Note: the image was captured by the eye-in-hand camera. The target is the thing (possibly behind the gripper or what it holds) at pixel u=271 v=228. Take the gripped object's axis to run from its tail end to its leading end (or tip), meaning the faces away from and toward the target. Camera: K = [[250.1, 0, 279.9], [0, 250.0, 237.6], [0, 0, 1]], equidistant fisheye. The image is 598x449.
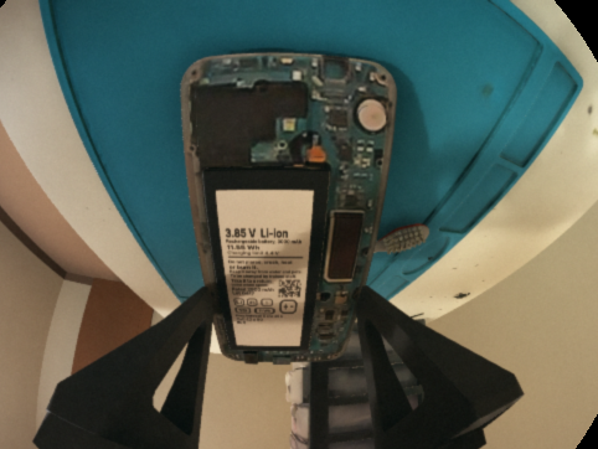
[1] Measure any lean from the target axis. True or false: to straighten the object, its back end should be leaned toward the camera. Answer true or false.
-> false
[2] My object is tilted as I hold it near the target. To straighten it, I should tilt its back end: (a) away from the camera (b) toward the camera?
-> a
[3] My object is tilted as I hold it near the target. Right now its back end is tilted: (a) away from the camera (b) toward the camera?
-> b
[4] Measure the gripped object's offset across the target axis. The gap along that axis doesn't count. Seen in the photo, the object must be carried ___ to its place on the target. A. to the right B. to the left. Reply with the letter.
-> B
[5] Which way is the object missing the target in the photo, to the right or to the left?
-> It's missing it to the right.
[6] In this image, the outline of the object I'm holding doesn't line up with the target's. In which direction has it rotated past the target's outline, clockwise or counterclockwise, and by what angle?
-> Counterclockwise, 5.9°.
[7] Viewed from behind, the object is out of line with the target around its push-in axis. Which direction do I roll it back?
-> Clockwise
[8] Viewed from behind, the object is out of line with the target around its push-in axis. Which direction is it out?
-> Counterclockwise
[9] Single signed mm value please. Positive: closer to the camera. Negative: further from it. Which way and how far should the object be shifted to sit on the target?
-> -34.6
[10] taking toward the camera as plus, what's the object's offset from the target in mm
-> +34.6 mm
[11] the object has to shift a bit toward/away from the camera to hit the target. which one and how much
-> away, 34.6 mm
